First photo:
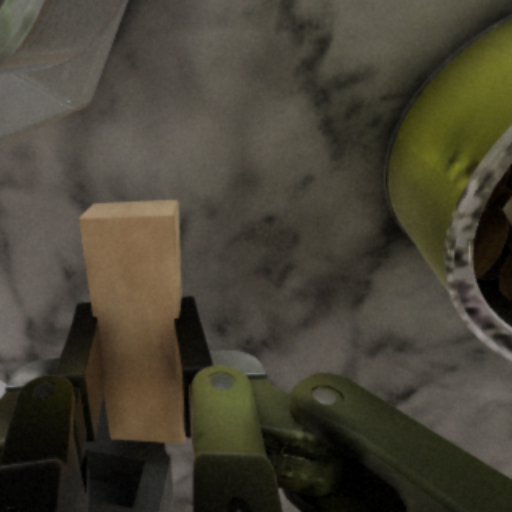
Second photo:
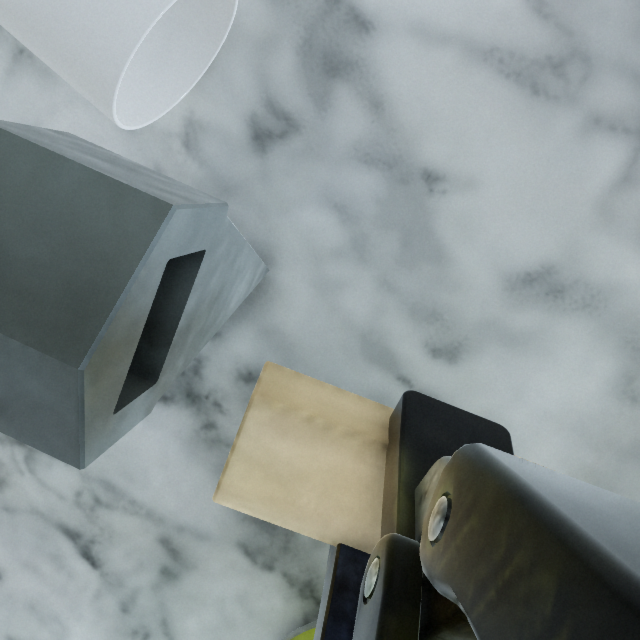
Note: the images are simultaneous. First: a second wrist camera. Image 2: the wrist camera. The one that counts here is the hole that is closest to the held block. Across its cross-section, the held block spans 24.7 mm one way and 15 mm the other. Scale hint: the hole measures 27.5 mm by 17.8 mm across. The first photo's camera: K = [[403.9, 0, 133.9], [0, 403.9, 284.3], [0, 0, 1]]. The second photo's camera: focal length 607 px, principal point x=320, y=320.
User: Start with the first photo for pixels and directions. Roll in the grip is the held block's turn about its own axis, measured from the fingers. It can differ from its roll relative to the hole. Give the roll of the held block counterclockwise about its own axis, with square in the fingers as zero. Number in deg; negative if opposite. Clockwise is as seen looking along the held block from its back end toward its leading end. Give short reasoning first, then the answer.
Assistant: Across its leading end, its midline runs from x=114, y=423 to x=185, y=427
Square in the fingers, that would run from x=113, y=427 to x=185, y=423
So it's rolled about 8° clockwise
So: -8

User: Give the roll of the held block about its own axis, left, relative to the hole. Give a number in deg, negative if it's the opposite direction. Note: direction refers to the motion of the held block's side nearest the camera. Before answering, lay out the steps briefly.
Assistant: Across its leading end, its midline runs from x=114, y=423 to x=185, y=427
Matched to the hole, that would run from x=115, y=420 to x=185, y=431
So it's rolled about 7° right
So: -7

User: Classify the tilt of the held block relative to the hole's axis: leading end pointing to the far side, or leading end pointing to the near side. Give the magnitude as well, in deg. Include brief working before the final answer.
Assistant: Leading end at x=149, y=425
50 mm back along its center line: x=137, y=295
If it were straight, that would be at x=137, y=304
The difference has a component of 10.7 px to the far side
At about 1.94 px/mm, that's 10.7 / 1.94 = 5.5 mm
Its back end leans asin(5.5 / 50) = 6° that way, so its leading end points to the near side
So: 6° to the near side

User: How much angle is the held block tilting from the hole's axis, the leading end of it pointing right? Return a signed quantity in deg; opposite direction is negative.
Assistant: -1

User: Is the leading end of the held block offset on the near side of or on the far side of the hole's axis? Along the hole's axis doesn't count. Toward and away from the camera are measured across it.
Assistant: Far side

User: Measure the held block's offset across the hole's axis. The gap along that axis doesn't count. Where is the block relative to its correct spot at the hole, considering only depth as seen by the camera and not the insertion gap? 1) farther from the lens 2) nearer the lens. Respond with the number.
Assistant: 1
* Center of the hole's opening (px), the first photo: x=102, y=475
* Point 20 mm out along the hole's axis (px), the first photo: x=94, y=438
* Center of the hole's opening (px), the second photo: x=161, y=328
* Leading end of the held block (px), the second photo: x=238, y=428
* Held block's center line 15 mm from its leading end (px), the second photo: x=312, y=456
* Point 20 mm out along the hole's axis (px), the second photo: x=269, y=377
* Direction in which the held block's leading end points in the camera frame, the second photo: [-0.93, -0.36, -0.05]
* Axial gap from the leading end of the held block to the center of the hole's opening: 17.5 mm
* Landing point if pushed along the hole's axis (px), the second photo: x=156, y=390
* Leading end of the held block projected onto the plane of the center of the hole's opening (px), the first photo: x=152, y=458
